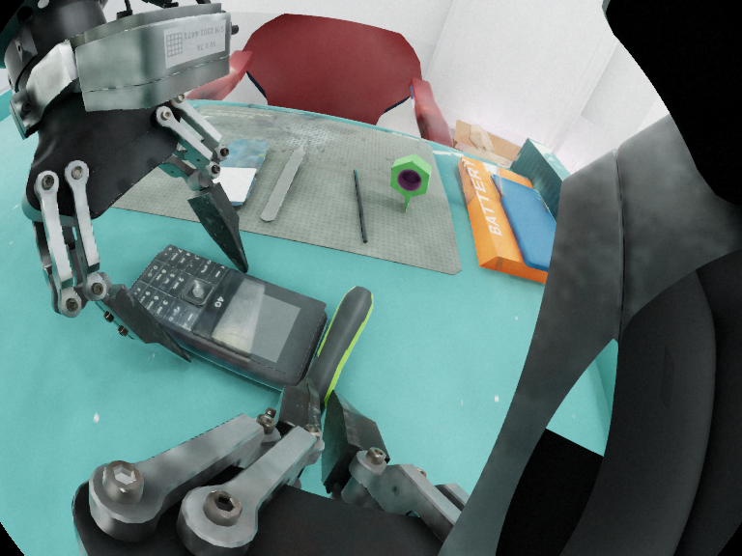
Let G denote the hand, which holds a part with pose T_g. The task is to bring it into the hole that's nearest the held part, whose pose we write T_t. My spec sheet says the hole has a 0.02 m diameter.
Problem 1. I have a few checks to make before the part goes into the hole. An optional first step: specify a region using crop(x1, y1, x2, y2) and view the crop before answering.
crop(250, 150, 530, 430)
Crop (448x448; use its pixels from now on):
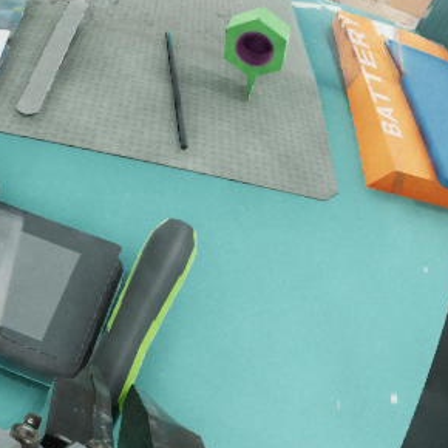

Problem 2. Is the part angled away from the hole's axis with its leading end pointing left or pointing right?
right

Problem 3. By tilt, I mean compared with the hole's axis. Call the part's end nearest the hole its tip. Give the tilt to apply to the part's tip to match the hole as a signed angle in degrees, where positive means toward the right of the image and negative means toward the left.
-2.5°

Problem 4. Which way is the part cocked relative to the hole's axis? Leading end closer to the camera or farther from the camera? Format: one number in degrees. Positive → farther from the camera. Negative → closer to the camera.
-14.8

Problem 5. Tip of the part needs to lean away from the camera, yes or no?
Yes

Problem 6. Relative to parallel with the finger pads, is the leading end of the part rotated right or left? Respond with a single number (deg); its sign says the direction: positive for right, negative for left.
2.9
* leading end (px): [181, 225]
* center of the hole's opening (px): [254, 49]
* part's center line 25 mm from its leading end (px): [152, 288]
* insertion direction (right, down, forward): [0.28, -0.69, 0.67]
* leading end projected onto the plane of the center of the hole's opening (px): [255, 50]
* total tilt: 15.0 degrees
